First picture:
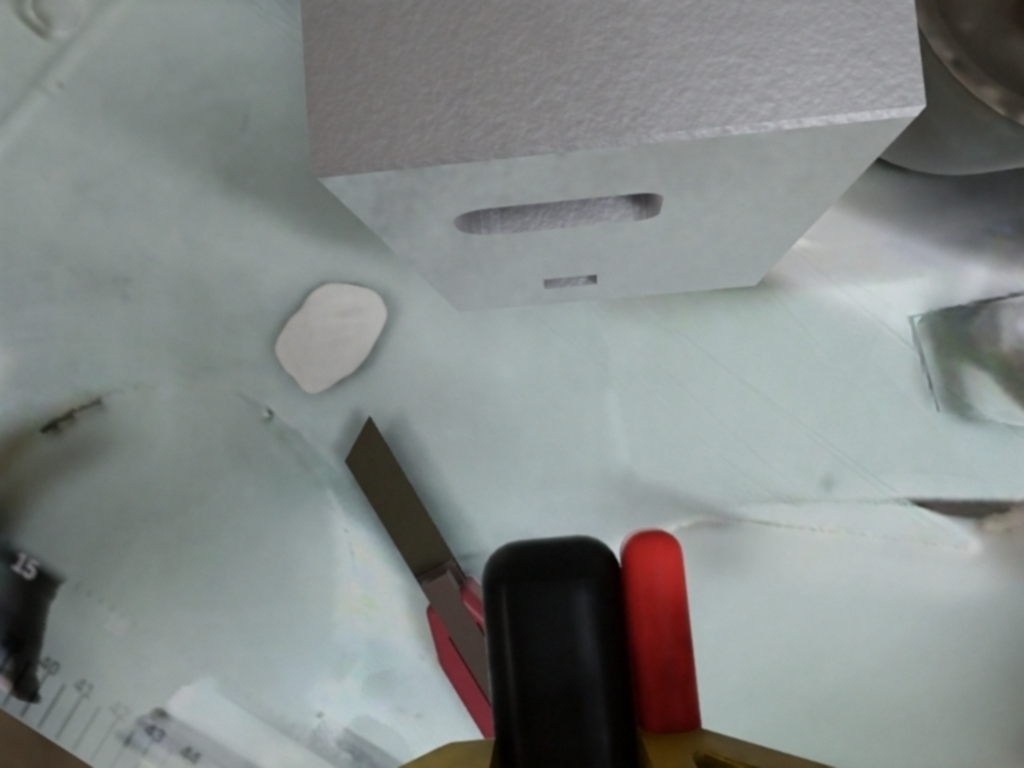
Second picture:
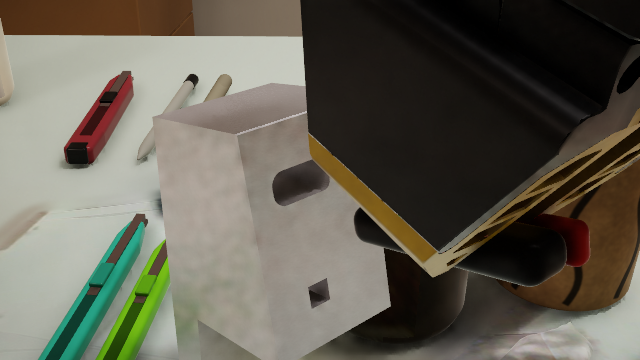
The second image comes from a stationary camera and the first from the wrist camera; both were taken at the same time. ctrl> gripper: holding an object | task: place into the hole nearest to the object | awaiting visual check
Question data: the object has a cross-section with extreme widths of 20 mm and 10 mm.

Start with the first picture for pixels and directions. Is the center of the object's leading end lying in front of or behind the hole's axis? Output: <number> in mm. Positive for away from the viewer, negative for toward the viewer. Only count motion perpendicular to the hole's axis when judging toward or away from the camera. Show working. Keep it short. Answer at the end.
The first picture: leading end at (580, 534), hole at (557, 215)
The second picture: leading end at (376, 213), hole at (301, 181)
Let g be the gap along the axis, d the offset away from the first picture's camera, and s the offset to the right in the first picture
s ≈ -0.2 mm
In the first picture it looks 31.5 mm out along the axis: 0.97 g + 0.25 d = 31.5
In the second picture it looks 2.9 mm across the axis (down is positive): 0.88 d - 0.48 s = 2.9
Solving: g = 31.7 mm, d = 3.2 mm
So: 3.2

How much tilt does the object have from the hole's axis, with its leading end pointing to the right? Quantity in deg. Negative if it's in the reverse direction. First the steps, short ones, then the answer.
Leading end at (580, 534)
20 mm back along its center line: (600, 740)
If it were straight, that would be at (596, 738)
The difference has a component of 3.6 px to the right
At about 10.21 px/mm, that's 3.6 / 10.21 = 0.4 mm
Its back end leans asin(0.4 / 20) = 1° that way, so its leading end points to the left
So: -1

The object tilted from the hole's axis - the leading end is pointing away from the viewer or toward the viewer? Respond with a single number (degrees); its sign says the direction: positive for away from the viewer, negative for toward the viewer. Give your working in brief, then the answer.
Leading end at (580, 534)
20 mm back along its center line: (600, 740)
If it were straight, that would be at (596, 738)
The difference has a component of 2.6 px toward the viewer
At about 3.24 px/mm, that's 2.6 / 3.24 = 0.8 mm
Its back end leans asin(0.8 / 20) = 2° that way, so its leading end points away from the viewer
So: 2

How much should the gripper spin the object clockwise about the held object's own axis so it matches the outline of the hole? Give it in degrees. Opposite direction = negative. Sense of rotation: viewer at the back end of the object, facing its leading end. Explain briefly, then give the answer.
Across its leading end, its midline runs from (487, 542) to (674, 526)
Matched to the hole, that would run from (487, 542) to (675, 526)
So it's rolled about 2° clockwise
So: -2

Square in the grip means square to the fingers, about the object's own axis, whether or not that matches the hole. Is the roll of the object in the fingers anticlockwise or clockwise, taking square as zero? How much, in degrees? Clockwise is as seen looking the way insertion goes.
Anticlockwise, 2°
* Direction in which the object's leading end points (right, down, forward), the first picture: [-0.09, -0.99, 0.12]
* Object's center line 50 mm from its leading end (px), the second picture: (546, 251)
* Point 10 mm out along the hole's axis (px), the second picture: (323, 187)
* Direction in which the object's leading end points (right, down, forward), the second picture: [-0.64, -0.12, 0.76]
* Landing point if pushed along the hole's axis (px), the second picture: (302, 191)
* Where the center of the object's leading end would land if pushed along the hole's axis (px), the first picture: (555, 223)

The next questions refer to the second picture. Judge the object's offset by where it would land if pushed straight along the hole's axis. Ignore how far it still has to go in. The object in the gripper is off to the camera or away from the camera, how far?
Away from the camera, 1.3 mm.

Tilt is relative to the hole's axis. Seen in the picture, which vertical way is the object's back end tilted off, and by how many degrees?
Up, 3°

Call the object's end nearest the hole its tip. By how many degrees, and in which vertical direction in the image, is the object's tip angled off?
3° down
